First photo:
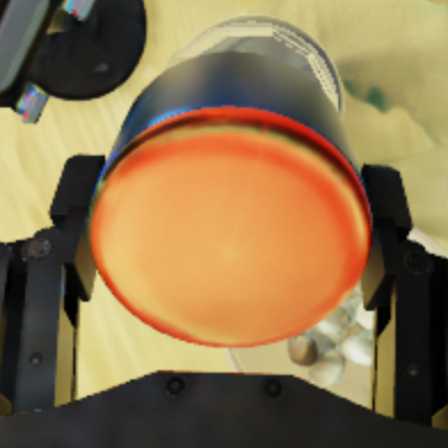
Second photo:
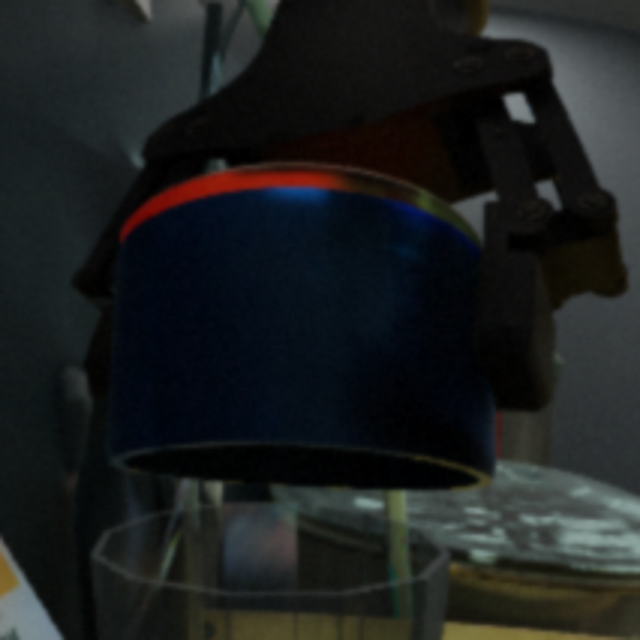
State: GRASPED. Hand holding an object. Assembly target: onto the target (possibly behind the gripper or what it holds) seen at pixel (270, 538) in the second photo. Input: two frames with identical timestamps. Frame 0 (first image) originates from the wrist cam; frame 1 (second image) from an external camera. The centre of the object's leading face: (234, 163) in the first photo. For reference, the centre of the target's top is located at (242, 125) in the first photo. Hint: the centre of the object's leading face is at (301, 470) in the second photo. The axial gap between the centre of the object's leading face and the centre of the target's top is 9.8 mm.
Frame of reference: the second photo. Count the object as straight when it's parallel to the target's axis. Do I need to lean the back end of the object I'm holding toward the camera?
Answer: Yes.
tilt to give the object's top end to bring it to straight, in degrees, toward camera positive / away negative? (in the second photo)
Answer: +15.6°
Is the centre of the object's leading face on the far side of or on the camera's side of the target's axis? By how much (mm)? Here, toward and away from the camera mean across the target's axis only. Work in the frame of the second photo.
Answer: far side, 8 mm
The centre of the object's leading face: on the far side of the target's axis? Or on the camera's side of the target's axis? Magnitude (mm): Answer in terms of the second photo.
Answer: far side, 8 mm
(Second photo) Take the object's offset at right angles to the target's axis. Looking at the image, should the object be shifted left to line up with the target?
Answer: Yes
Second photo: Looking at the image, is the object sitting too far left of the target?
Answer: No
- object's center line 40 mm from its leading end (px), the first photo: (230, 248)
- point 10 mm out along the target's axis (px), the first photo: (239, 130)
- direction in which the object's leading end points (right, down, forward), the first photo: [-0.01, -0.51, 0.86]
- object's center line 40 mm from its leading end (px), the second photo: (301, 247)
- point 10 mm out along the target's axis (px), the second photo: (269, 476)
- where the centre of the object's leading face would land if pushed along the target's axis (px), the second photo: (301, 527)
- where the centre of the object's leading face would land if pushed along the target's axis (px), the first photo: (237, 156)
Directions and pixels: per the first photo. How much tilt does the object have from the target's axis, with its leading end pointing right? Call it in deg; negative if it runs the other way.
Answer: -4.7
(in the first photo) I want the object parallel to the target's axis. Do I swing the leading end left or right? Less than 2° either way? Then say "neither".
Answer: right
